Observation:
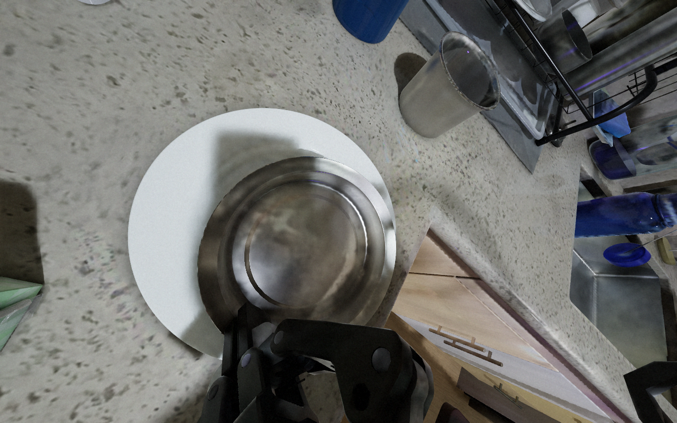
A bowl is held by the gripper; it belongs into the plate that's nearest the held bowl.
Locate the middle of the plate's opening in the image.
(299, 220)
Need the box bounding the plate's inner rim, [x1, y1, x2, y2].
[154, 116, 392, 351]
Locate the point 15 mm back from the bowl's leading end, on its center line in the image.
(314, 253)
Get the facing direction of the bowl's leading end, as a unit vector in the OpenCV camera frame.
[-0.45, 0.00, 0.89]
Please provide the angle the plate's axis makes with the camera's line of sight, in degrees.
16
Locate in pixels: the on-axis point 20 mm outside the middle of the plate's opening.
(305, 216)
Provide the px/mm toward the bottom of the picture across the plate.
1.1
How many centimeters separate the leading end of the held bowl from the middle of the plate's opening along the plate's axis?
Can't tell exactly at this size: about 1.30 to 3.20 cm. A closer look would help.
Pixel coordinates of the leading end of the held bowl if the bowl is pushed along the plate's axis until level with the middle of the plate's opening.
(303, 251)
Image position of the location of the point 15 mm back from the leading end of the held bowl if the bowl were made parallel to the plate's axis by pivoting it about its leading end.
(313, 249)
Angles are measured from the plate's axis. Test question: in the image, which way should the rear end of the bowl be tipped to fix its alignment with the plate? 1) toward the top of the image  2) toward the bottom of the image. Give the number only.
1
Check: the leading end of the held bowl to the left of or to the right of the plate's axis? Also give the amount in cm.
0.47 cm right
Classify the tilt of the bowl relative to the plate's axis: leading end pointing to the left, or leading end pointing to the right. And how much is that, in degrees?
4° left
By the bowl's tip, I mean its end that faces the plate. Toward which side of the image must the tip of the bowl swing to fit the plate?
Right
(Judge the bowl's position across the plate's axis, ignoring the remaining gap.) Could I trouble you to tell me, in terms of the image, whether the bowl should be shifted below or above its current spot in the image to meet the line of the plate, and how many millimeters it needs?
Above, 27.1 mm
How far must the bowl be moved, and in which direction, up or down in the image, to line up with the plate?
27.1 mm up
